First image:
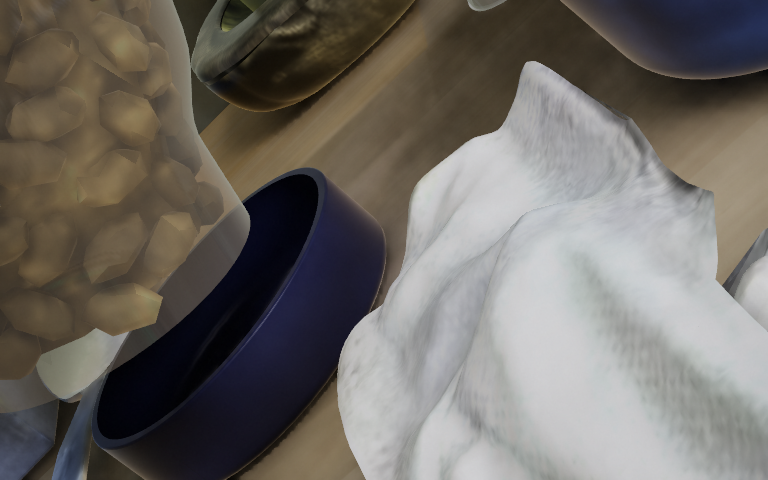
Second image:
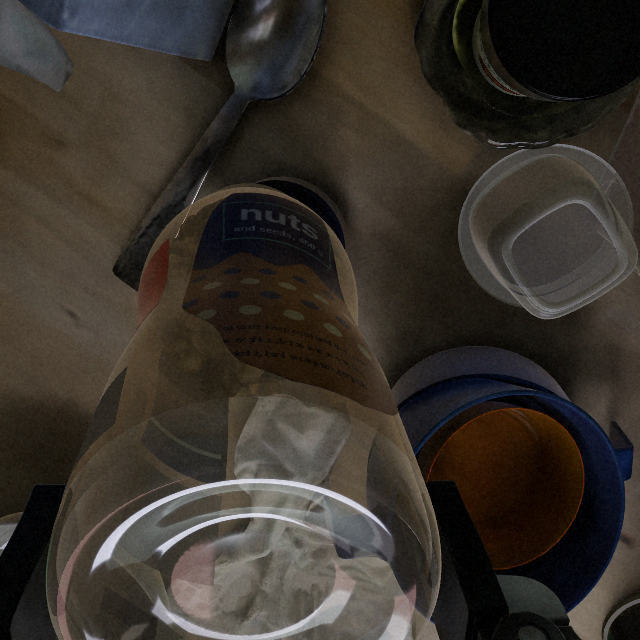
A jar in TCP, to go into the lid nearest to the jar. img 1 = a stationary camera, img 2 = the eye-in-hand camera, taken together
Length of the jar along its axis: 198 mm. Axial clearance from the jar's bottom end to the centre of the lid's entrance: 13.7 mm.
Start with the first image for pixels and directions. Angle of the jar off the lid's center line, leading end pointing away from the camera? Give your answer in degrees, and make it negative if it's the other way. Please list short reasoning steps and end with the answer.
If it were straight, the jar would be seen about 76° from end-on
It's seen about 72° from end-on
Its tail end leans 76 - 72 = 4° toward the camera, so its leading end points away from the camera
=> +4
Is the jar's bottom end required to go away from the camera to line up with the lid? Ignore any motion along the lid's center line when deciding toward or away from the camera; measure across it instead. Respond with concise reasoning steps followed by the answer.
The first image: leading end at [110, 302], lid at [205, 301]
The second image: leading end at [249, 247], lid at [278, 248]
Let g be the gap along the axis, d the offset away from the first image's camera, and s the offset downward in the first image
s ≈ 11.0 mm
In the first image it looks 13.6 mm out along the axis: 0.96 g + 0.29 d - 0.01 s = 13.6
In the second image it looks 8.9 mm out along the axis: 0.31 g - 0.78 d + 0.55 s = 8.9
Solving: g = 13.7 mm, d = 1.8 mm
=> no
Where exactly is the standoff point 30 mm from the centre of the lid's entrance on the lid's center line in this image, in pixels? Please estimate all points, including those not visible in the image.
[81, 203]
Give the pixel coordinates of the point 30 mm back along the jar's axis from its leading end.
[16, 173]
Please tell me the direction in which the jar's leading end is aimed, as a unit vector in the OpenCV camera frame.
[0.49, 0.78, 0.38]
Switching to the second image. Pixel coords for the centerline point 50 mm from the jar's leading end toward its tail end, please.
[249, 289]
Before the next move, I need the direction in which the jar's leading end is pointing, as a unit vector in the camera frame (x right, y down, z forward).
[-0.10, -0.44, 0.89]
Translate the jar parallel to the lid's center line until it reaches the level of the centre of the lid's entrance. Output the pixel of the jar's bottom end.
[257, 240]
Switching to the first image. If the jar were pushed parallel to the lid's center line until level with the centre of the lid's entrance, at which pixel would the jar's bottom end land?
[166, 346]
